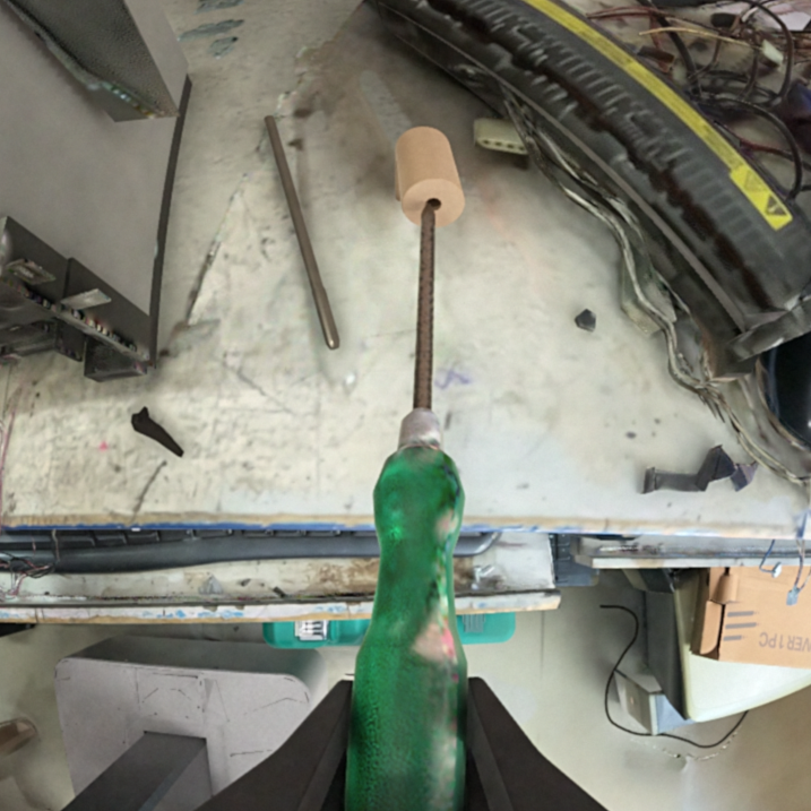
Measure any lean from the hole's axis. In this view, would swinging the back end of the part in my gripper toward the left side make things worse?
Yes

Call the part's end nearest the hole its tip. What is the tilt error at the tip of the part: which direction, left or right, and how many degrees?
Right, 5.8°

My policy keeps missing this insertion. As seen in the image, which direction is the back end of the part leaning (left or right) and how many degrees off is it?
Left, 5.8 degrees

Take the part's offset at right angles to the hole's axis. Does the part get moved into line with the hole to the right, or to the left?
right
